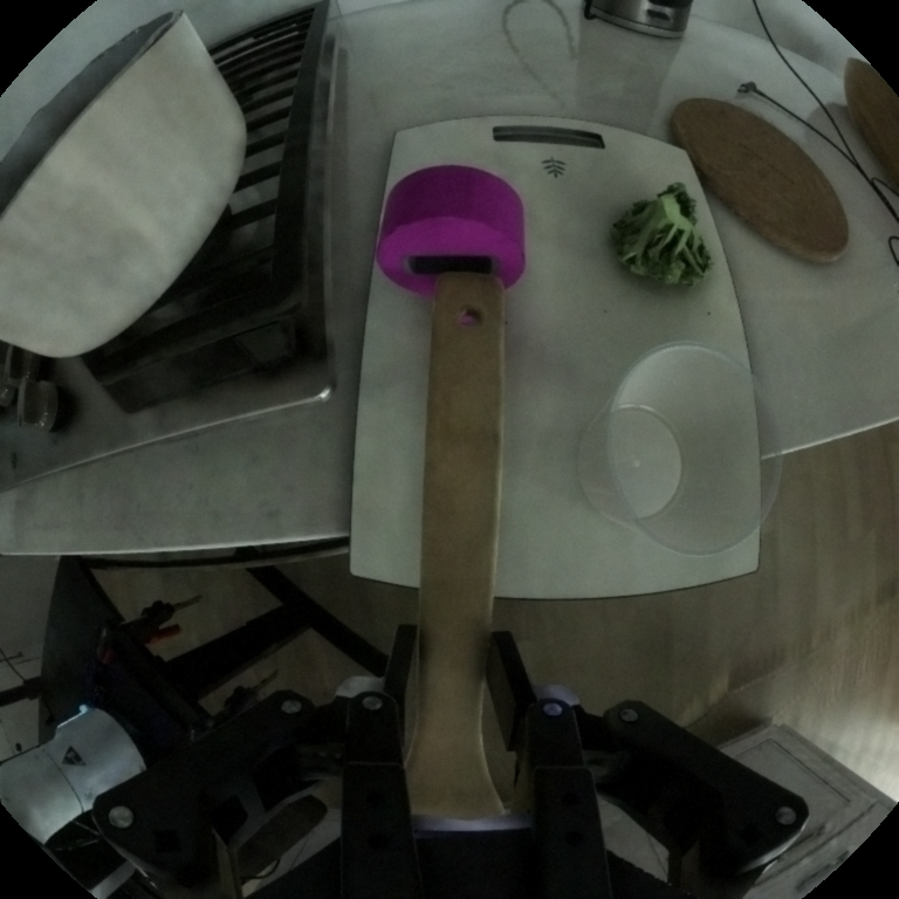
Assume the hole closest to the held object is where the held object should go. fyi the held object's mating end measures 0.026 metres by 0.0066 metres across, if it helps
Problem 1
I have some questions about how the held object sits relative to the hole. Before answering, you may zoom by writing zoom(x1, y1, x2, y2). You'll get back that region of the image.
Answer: zoom(300, 160, 640, 500)
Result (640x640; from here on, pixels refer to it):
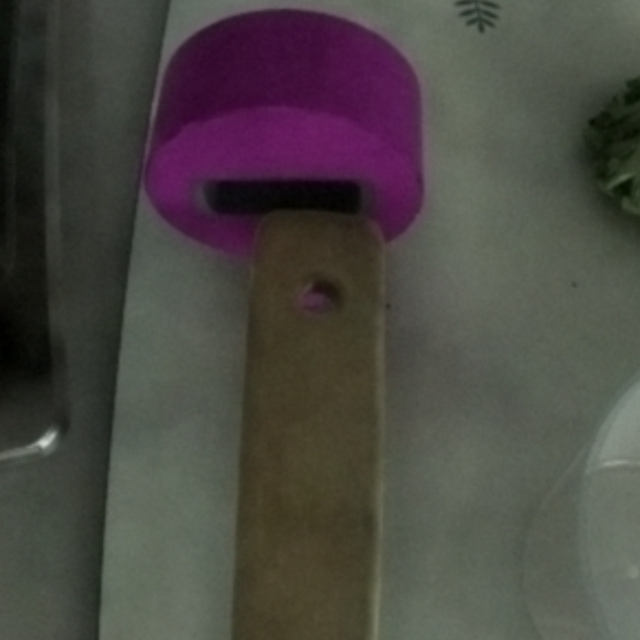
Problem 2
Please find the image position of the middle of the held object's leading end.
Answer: (320, 215)
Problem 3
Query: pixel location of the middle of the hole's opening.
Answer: (282, 197)
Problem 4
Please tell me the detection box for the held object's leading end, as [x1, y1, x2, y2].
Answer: [266, 205, 374, 226]
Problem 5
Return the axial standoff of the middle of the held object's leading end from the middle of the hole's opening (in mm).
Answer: 1.6 mm
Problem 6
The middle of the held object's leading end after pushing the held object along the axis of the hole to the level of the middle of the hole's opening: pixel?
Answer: (321, 209)
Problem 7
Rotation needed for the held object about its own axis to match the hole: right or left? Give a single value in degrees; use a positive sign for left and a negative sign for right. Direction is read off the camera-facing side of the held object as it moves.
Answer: 7
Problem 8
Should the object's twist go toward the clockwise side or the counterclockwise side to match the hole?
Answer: counterclockwise
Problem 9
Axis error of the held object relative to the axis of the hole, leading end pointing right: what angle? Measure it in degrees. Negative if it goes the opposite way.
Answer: -1
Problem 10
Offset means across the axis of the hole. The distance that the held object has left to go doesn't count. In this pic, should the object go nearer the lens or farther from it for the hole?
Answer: Nearer
